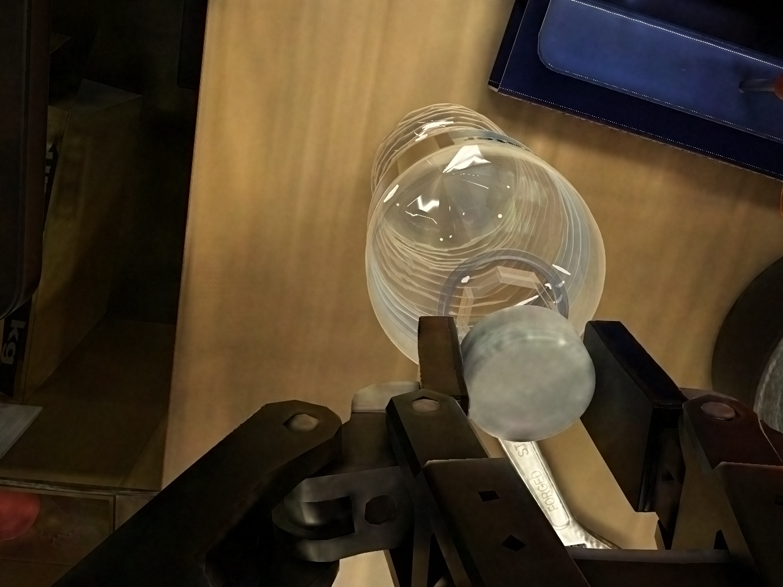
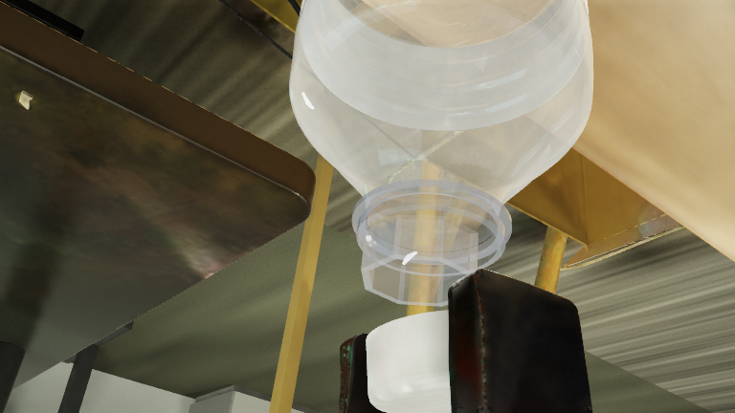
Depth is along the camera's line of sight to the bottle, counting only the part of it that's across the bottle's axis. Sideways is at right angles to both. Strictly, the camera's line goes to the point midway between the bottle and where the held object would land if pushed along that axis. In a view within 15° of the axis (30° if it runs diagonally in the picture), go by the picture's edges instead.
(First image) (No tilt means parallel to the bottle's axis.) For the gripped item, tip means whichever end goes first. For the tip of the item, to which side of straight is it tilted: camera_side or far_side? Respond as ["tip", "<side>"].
["tip", "camera_side"]
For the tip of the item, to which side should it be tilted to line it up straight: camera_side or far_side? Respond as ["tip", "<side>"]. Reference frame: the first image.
["tip", "far_side"]
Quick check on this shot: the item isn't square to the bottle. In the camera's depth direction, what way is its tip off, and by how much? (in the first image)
Toward the camera, 11°
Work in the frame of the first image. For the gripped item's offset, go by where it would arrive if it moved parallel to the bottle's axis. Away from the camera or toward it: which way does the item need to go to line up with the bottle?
toward
